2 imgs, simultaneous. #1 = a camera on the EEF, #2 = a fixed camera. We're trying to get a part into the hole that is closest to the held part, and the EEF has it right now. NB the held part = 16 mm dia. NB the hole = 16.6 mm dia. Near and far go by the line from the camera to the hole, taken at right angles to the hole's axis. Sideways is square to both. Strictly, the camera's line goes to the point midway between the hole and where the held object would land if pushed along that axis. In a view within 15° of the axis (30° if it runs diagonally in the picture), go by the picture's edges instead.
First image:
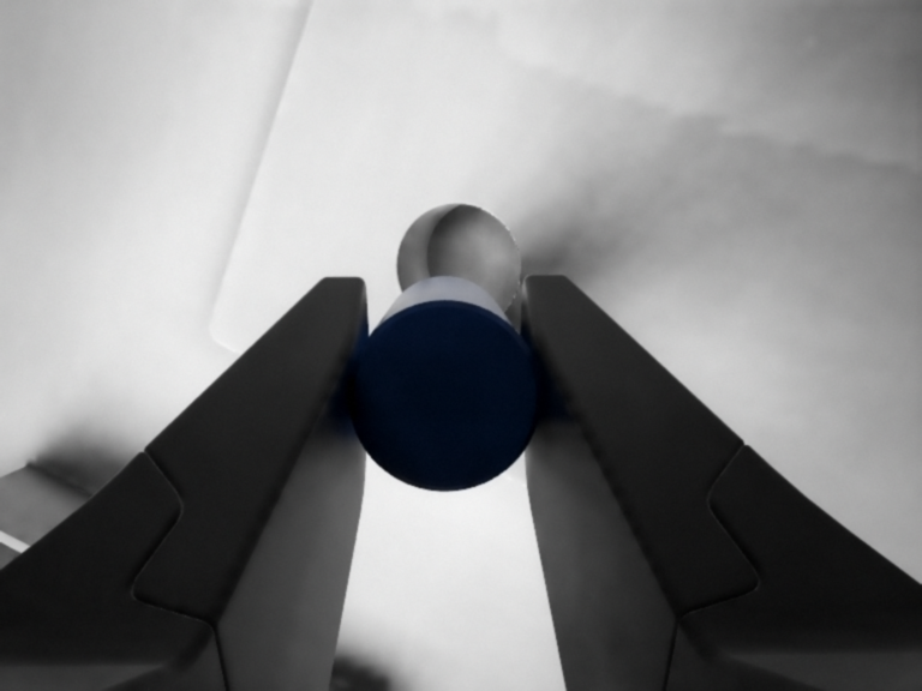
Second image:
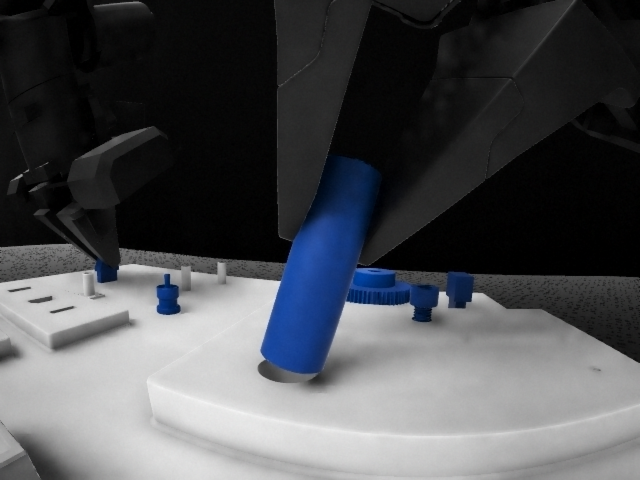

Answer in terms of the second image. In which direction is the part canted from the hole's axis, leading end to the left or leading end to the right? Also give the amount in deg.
left, 15°
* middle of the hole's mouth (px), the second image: (288, 367)
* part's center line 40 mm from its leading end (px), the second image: (340, 203)
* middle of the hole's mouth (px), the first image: (457, 267)
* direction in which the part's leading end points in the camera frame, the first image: [-0.02, -0.11, 0.99]
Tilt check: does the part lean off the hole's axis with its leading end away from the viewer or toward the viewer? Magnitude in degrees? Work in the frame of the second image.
toward, 5°
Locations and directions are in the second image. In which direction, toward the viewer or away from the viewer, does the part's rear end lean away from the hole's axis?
away
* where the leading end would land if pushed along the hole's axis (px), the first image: (458, 330)
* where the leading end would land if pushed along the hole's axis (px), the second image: (291, 382)
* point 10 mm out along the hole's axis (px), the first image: (436, 275)
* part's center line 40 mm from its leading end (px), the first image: (445, 382)
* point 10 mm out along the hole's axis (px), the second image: (289, 334)
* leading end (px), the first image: (444, 338)
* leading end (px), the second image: (291, 360)
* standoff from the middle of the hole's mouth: 6.4 mm
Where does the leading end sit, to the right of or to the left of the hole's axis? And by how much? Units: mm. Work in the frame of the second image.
right, 0.7 mm
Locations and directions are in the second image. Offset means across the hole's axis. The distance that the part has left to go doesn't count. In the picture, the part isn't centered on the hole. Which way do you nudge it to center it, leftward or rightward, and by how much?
Leftward, 0.7 mm
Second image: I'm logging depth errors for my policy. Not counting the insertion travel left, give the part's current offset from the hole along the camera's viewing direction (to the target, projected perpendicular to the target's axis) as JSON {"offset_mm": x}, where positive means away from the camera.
{"offset_mm": -8.4}
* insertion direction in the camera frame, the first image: [0.26, -0.17, 0.95]
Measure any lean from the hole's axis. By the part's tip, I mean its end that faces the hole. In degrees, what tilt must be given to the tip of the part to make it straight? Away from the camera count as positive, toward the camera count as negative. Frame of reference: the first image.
-16°
